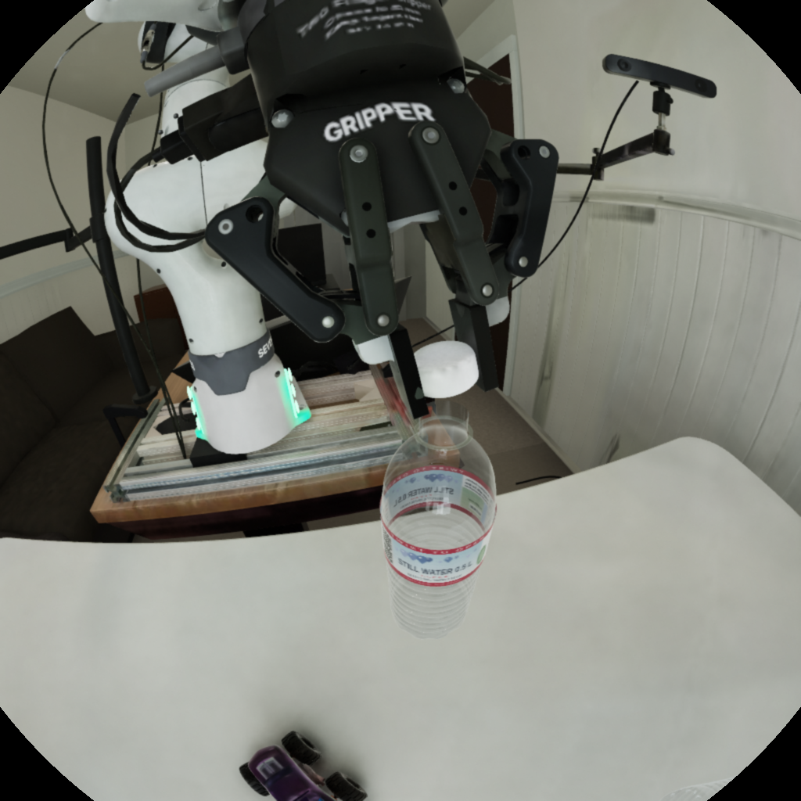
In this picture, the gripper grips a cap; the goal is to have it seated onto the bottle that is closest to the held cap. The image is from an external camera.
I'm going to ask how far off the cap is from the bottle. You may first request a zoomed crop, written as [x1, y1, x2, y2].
[370, 340, 500, 470]
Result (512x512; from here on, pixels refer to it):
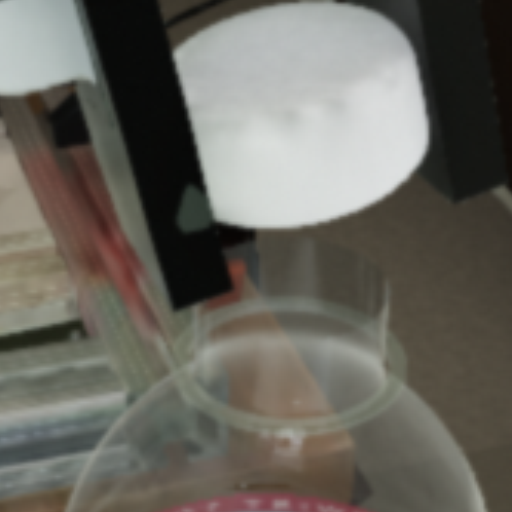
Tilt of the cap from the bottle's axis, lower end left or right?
right
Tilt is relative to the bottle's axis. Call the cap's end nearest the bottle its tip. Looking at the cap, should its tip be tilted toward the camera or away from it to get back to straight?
toward
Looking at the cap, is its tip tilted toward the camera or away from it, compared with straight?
away
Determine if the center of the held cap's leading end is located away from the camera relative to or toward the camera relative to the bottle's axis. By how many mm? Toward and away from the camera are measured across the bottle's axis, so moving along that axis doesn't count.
0 mm
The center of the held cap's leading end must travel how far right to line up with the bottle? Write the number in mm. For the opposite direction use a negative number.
0
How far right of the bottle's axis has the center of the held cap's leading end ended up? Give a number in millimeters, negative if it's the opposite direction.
0
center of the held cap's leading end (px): [298, 151]
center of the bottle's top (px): [291, 285]
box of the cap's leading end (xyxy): [169, 83, 428, 231]
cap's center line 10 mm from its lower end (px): [281, 71]
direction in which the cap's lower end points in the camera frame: [0.24, 0.80, 0.55]
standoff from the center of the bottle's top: 17 mm
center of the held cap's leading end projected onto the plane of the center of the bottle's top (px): [293, 287]
